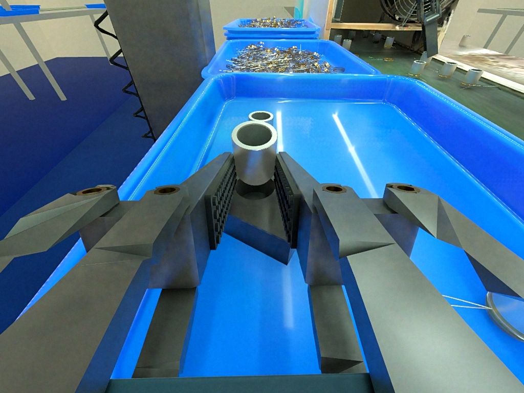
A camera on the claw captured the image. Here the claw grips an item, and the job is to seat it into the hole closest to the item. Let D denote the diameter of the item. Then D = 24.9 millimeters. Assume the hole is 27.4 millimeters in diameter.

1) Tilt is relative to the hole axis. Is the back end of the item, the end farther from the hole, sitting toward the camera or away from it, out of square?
Toward the camera
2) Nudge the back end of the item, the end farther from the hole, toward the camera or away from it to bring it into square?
Away from it
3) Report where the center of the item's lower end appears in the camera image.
(255, 173)
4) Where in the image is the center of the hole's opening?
(255, 185)
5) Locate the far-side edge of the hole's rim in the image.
(254, 173)
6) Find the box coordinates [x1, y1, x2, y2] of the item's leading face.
[239, 161, 271, 185]
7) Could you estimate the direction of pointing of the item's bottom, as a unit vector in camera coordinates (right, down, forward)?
[-0.01, 0.58, 0.81]
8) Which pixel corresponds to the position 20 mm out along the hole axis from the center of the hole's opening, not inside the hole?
(254, 161)
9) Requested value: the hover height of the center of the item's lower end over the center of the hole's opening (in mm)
10.4 mm
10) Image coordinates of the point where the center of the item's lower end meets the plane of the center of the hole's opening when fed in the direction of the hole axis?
(255, 185)
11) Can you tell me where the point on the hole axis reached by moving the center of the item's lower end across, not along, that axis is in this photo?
(254, 173)
